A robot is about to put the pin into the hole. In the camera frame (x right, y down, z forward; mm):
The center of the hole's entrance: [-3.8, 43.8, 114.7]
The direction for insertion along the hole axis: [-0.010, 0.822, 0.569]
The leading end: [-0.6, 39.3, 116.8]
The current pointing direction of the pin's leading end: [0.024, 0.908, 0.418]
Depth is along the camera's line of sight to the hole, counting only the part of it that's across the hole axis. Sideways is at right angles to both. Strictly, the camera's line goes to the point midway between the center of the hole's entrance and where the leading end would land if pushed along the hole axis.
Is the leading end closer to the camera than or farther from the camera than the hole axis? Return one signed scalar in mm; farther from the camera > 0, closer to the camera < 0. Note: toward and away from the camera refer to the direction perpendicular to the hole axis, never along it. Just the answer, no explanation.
4.2

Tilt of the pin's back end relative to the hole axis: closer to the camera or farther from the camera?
Farther

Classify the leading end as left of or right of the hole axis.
Right

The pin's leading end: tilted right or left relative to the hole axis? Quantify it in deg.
2 deg right
